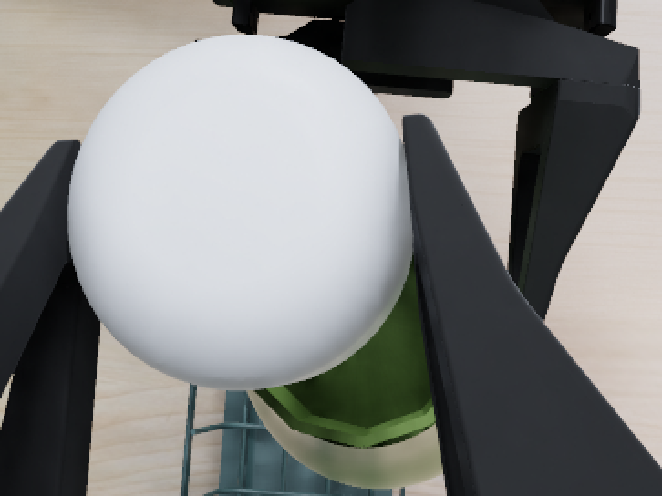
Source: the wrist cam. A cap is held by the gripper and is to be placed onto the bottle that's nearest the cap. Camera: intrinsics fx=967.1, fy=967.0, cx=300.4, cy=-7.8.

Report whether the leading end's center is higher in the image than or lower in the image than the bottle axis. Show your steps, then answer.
Leading end at (262, 223), bottle at (354, 302)
Gap along the axis ≈ 5.1 mm
Pushed straight on, it lands at (266, 228)
Its miss has a component of 75.2 px toward the top of the picture
Scale that way ≈ 7.12 px/mm
Offset = 75.2 / 7.12 = 10.6 mm
Answer: Higher
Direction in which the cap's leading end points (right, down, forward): [0.09, 0.35, 0.93]
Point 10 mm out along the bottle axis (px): (351, 297)
